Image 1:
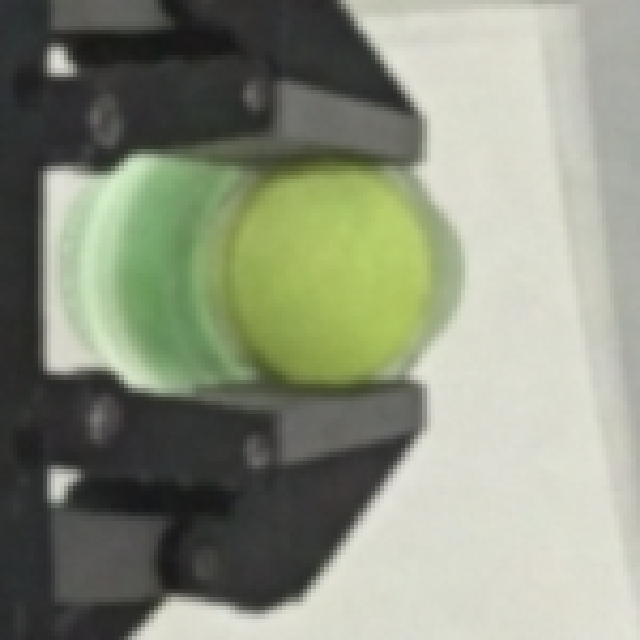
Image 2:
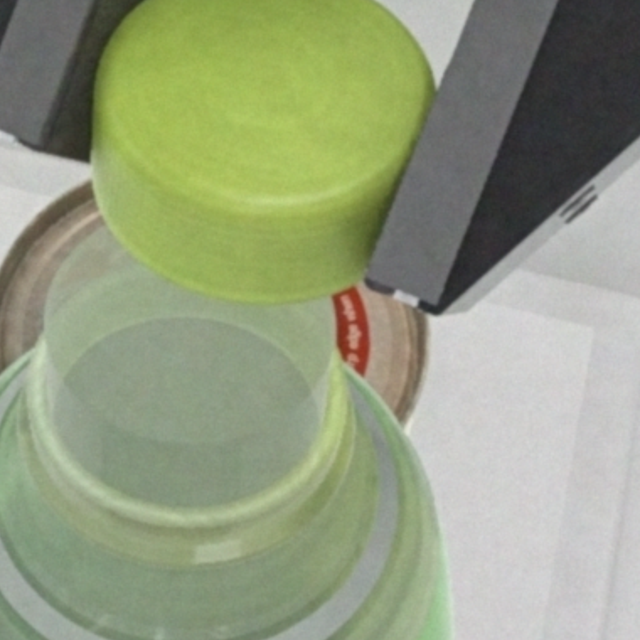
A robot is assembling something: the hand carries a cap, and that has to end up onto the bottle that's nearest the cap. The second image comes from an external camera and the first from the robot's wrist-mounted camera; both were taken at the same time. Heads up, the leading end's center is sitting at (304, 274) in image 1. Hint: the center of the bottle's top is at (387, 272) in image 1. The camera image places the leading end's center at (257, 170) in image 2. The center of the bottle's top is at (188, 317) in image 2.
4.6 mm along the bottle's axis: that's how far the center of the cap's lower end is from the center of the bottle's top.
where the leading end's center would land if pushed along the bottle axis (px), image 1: (294, 274)
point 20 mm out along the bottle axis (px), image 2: (195, 171)
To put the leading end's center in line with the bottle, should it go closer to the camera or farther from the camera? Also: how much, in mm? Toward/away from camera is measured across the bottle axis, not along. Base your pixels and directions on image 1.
farther, 14 mm
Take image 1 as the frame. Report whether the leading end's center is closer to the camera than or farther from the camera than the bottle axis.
closer
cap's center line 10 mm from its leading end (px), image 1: (327, 274)
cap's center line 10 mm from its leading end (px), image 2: (265, 95)
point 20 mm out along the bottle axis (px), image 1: (443, 274)
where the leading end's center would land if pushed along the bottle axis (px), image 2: (254, 202)
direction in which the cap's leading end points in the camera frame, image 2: [-0.01, 0.62, 0.79]
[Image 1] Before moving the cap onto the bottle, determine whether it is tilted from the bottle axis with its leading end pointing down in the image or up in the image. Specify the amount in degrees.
down, 1 degree
